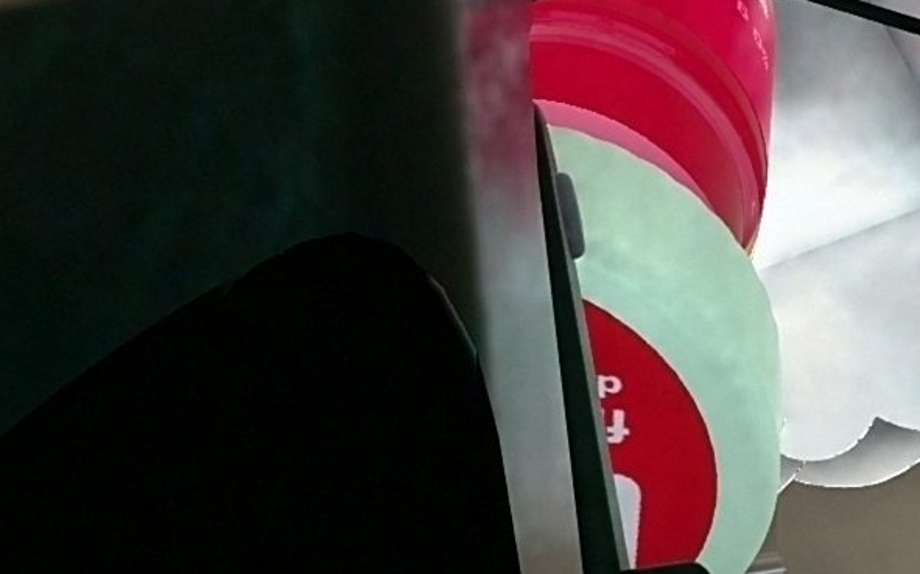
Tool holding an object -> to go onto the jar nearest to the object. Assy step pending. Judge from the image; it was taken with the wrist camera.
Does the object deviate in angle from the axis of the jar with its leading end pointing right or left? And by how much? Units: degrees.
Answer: 2° left
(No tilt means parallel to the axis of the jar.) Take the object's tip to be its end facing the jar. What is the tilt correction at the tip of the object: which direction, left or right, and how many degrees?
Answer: Right, 2°
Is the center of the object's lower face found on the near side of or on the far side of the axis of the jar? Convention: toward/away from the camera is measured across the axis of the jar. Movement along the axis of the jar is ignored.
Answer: Near side
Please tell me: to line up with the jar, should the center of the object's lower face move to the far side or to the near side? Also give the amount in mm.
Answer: 2.6 mm to the far side
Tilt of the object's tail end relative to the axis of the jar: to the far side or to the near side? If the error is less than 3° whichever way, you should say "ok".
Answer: ok
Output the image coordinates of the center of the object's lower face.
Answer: (510, 350)
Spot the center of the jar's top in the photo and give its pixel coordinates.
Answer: (531, 280)
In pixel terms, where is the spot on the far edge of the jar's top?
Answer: (479, 428)
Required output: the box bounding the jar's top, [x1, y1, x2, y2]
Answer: [339, 98, 735, 441]
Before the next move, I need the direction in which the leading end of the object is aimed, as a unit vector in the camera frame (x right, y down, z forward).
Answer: [0.22, -0.43, 0.87]
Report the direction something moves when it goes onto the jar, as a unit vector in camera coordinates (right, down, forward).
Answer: [0.25, -0.42, 0.87]
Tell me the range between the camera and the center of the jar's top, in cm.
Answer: 15.9 cm
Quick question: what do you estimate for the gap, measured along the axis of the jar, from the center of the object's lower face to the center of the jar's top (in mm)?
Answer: 17.4
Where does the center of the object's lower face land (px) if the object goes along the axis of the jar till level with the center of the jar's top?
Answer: (540, 263)
